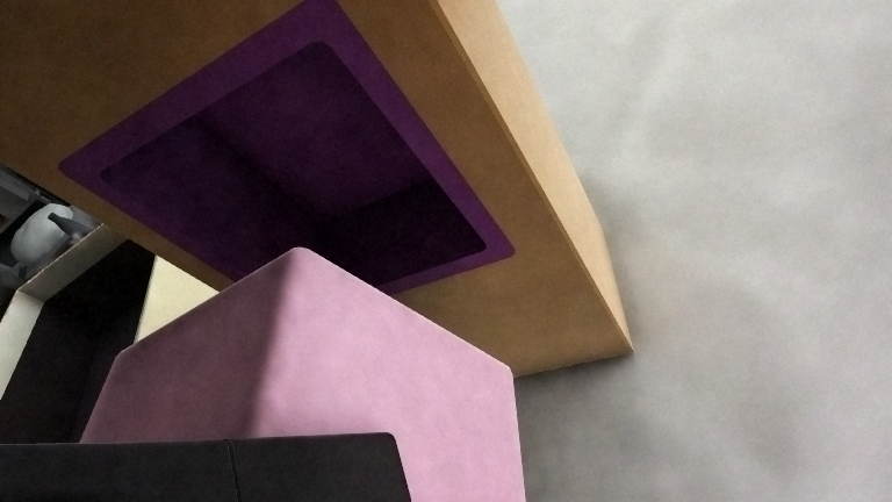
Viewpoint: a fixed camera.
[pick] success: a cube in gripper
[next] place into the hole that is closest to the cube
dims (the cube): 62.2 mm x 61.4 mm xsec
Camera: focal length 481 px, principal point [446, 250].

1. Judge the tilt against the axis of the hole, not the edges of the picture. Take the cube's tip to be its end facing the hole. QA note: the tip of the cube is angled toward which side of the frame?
Left
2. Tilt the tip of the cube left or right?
Right
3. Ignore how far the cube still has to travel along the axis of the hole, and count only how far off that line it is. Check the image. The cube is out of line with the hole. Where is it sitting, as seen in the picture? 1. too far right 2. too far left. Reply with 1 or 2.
1
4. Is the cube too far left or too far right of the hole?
right
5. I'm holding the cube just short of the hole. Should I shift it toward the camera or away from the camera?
I should shift it toward the camera.
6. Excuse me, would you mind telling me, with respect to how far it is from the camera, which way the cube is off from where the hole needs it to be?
Too far from the camera
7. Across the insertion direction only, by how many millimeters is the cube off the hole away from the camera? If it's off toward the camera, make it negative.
+14 mm
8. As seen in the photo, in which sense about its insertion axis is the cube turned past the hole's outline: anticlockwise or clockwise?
anticlockwise
